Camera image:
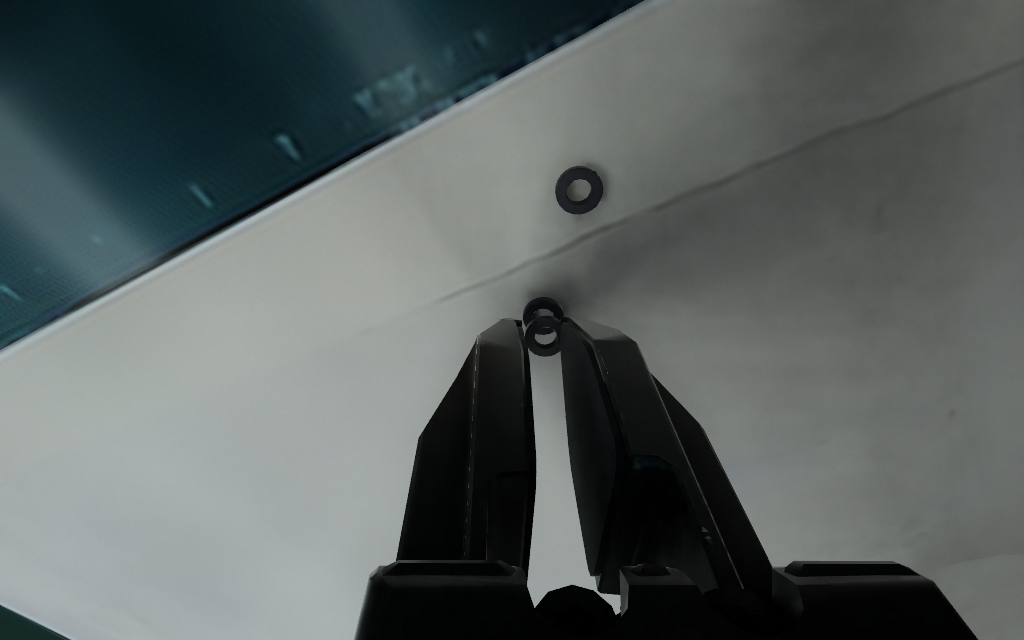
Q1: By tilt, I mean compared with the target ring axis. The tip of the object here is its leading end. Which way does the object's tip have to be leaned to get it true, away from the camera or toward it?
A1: Toward
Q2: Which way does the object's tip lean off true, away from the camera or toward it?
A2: Away
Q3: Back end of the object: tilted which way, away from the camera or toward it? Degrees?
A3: Toward the camera, 11°
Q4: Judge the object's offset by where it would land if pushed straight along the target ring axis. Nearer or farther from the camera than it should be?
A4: farther
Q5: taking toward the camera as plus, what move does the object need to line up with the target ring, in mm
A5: +2.1 mm
